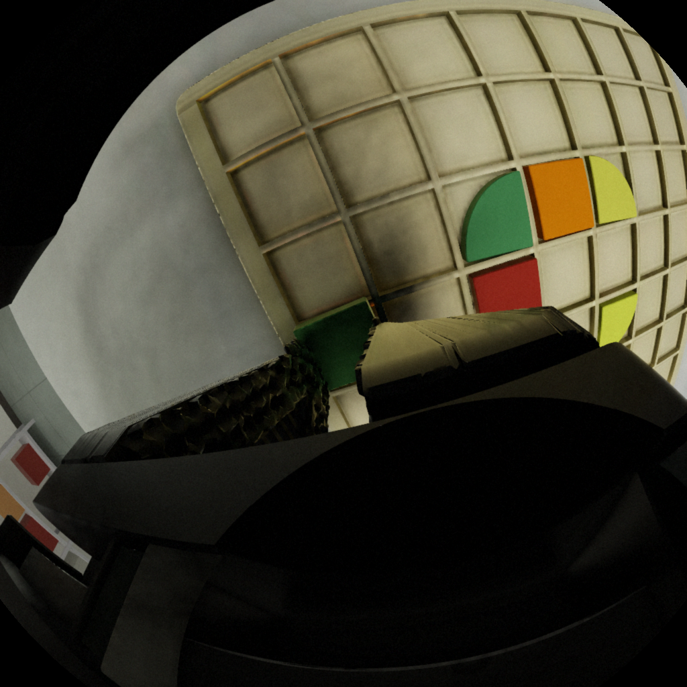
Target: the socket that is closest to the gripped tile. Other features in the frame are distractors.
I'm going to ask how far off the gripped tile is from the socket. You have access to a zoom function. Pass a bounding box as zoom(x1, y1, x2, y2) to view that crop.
zoom(260, 230, 450, 420)
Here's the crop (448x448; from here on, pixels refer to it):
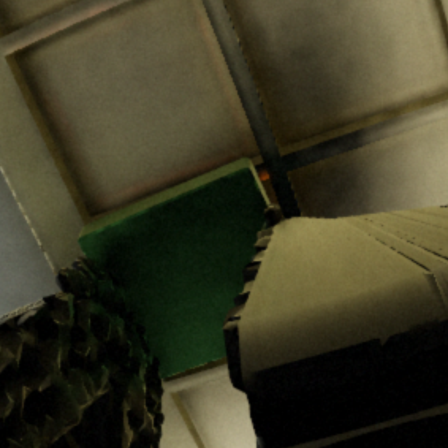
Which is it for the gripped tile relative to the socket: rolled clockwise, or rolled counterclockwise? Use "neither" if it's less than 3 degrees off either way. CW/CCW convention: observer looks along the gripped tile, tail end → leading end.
Counterclockwise
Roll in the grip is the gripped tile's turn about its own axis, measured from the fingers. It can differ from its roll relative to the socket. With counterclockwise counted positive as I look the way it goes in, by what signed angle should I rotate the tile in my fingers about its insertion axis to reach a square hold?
-5°
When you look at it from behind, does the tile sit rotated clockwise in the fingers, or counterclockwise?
counterclockwise
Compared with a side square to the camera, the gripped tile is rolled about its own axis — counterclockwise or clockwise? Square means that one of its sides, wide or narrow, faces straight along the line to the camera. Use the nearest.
Counterclockwise
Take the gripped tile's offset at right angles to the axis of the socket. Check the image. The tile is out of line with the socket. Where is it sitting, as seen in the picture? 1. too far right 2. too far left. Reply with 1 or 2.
2
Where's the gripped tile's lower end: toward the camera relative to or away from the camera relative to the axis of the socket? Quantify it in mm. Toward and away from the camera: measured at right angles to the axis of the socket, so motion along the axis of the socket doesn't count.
Toward, 4.3 mm
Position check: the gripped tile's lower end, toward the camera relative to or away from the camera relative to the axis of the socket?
Toward
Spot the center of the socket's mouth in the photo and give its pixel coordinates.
(212, 289)
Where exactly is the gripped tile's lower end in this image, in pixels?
(201, 267)
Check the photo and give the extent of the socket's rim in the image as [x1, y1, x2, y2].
[90, 177, 326, 383]
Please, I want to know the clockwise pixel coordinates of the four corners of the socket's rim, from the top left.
(90, 240), (270, 177), (326, 334), (163, 383)
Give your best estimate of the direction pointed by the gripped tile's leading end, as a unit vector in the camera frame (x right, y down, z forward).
[0.05, -0.46, 0.88]
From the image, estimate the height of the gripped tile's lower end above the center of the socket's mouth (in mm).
1.4 mm
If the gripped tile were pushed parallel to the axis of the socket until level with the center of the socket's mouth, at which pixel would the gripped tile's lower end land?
(202, 262)
